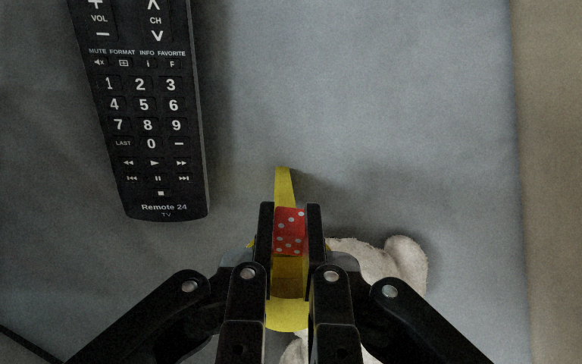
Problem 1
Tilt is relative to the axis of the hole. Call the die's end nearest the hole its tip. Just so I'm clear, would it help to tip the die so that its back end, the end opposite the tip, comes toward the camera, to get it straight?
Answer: No
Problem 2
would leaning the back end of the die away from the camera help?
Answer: yes
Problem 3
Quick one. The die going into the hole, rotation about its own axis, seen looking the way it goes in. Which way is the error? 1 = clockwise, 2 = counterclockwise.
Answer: 1
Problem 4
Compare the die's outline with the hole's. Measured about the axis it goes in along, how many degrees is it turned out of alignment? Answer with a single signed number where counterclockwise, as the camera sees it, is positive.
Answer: -9 degrees
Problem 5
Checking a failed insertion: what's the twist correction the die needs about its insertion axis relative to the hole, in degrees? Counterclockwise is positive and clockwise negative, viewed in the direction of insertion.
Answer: 9°
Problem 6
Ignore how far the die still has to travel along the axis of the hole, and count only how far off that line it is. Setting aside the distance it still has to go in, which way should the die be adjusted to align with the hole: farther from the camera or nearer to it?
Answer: Nearer
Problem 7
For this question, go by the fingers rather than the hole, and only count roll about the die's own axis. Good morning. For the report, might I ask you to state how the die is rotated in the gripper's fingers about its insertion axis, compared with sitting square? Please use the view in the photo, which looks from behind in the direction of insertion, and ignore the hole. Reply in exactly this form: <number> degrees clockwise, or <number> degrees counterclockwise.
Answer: 5 degrees clockwise
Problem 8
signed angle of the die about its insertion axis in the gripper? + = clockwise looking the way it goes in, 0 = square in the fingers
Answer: +5°
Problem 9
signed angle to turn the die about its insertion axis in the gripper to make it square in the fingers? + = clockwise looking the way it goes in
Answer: -5°
